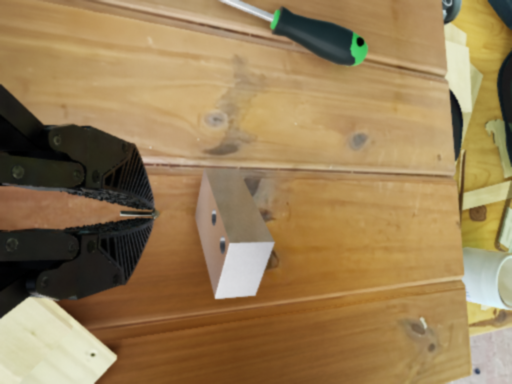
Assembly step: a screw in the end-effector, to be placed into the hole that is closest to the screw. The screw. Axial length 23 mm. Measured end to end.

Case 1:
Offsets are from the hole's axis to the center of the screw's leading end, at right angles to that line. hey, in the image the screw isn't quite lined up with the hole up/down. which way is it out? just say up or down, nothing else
up

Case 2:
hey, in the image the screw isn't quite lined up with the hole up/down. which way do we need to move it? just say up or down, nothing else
down
